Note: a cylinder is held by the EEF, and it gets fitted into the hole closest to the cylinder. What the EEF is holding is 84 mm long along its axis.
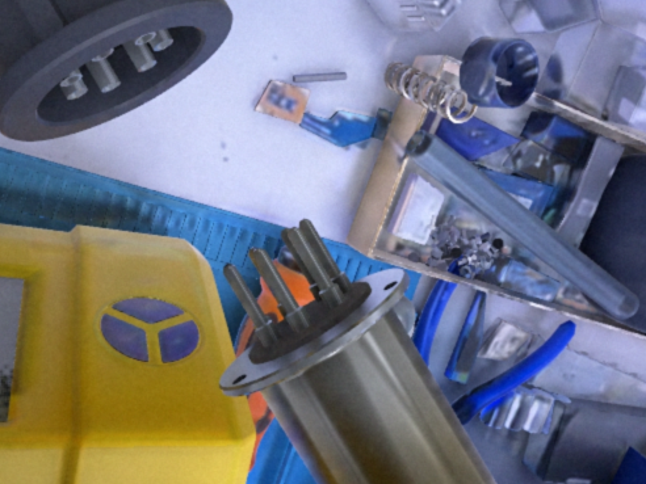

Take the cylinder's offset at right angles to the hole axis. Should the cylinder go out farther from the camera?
No

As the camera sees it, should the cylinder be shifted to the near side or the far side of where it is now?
the near side

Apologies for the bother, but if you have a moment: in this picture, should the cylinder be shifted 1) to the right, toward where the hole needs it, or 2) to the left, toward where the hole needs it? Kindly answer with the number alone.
2

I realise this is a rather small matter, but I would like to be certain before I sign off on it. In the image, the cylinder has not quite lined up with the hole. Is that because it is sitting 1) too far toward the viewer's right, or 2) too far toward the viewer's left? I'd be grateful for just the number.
1
